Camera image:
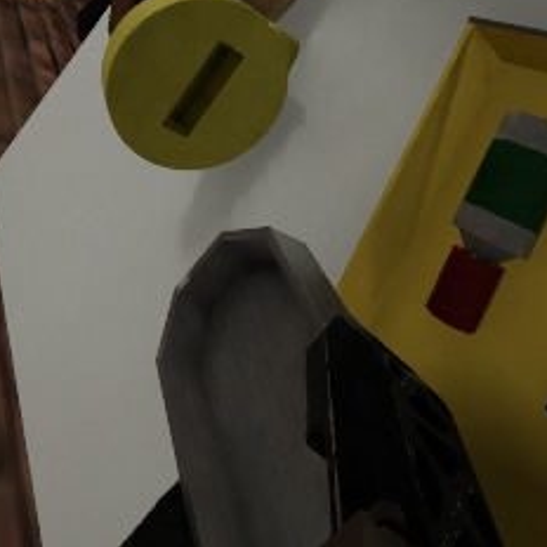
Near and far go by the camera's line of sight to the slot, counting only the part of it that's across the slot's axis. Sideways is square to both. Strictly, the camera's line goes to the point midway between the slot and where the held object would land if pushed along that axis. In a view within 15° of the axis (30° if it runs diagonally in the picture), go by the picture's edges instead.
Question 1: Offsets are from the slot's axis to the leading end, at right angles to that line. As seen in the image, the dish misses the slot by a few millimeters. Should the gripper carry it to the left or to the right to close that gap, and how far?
To the right, 32.3 mm
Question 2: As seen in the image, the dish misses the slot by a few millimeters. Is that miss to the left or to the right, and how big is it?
To the left, 32.3 mm
